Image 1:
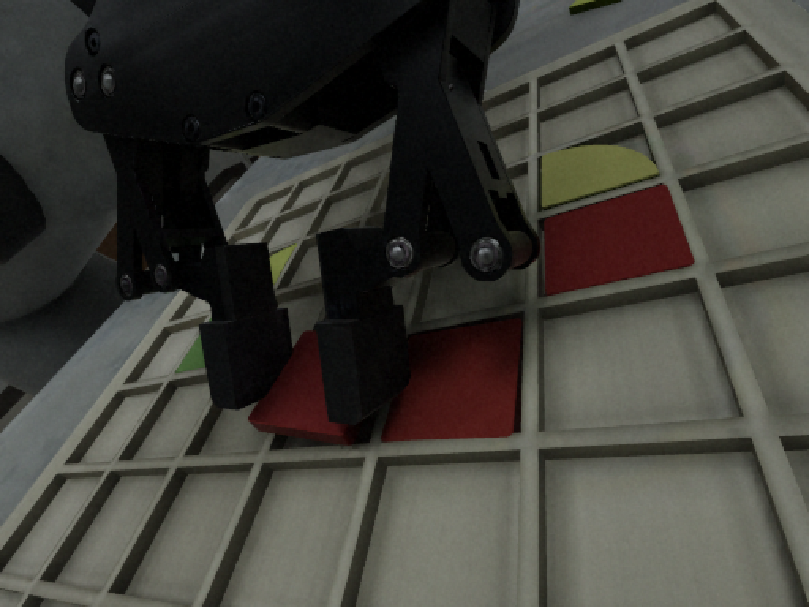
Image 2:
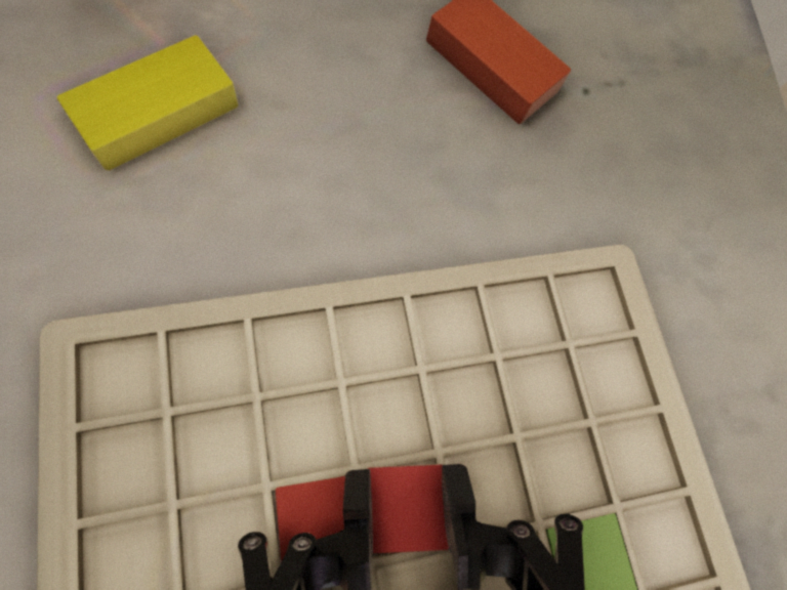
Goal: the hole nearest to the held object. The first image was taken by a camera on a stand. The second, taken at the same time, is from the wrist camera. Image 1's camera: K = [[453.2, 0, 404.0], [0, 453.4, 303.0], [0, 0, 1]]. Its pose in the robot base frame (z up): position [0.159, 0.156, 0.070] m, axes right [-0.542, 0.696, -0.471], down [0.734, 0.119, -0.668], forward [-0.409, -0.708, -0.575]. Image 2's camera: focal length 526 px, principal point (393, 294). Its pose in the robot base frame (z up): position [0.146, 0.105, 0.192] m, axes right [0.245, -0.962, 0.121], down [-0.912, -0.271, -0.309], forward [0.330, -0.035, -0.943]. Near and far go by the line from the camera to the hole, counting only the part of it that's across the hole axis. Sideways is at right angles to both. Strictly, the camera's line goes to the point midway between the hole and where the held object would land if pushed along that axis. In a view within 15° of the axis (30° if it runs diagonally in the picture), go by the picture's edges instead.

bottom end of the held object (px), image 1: (328, 385)
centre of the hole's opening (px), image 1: (335, 391)
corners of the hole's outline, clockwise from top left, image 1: (309, 353), (398, 335), (369, 443), (267, 450)
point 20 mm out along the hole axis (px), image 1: (278, 335)
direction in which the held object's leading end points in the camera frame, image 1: [0.36, 0.71, 0.60]
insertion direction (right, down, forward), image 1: [0.47, 0.67, 0.58]
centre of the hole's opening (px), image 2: (406, 506)
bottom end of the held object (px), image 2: (407, 506)
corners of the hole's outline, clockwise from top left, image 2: (359, 472), (436, 457), (453, 540), (373, 559)
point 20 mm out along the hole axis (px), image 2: (415, 511)
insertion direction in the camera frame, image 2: [-0.12, 0.31, 0.94]
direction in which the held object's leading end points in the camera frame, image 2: [-0.01, 0.26, 0.97]
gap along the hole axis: 2 mm
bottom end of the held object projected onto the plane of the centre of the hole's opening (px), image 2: (406, 506)
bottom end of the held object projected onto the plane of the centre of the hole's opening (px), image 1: (334, 391)
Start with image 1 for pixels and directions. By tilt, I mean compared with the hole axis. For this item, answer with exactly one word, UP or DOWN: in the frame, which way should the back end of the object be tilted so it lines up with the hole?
DOWN
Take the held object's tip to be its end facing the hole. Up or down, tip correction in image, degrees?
Up 5.7°
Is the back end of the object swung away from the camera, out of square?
No
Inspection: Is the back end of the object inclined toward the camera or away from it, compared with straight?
The back end is inclined 4.0° toward the camera.
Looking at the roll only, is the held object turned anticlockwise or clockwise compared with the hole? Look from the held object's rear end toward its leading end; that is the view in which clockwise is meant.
clockwise
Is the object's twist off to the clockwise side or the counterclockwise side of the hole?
clockwise
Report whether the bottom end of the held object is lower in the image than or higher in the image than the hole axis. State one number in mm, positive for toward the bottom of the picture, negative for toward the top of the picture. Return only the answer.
0
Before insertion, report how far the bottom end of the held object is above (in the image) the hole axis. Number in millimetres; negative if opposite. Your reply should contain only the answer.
0
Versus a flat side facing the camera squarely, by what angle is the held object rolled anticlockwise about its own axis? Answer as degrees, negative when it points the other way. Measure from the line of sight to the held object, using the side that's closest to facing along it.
34.5
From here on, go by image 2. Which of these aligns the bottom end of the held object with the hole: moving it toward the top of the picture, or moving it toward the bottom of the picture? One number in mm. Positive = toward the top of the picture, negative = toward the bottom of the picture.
0
